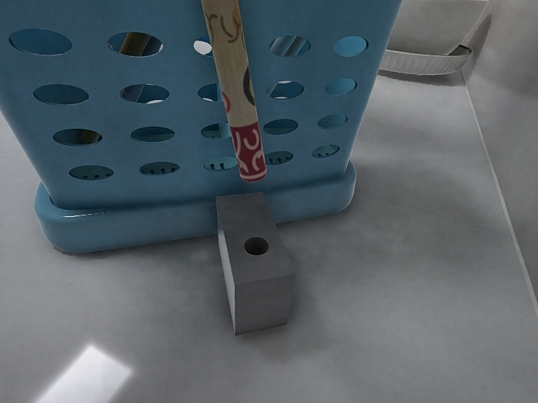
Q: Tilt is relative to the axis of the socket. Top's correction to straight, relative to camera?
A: 5.8° toward the camera.
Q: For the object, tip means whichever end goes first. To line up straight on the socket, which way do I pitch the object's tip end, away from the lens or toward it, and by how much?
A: Away from the lens, 5.8°
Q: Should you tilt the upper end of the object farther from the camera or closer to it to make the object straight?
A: closer
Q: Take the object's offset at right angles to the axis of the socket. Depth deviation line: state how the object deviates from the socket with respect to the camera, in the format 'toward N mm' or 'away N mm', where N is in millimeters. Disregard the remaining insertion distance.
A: toward 2.7 mm
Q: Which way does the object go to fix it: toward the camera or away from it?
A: Away from the camera, 2.7 mm.
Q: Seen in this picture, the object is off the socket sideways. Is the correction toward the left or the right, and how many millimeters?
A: Toward the right, 1.6 mm
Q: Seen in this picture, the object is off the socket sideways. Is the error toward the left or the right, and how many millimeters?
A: Toward the left, 1.6 mm
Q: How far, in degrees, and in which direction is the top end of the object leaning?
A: 12.1° to the left
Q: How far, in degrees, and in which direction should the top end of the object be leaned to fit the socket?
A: 12.1° to the right
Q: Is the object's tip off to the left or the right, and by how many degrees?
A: The right, 12.1°
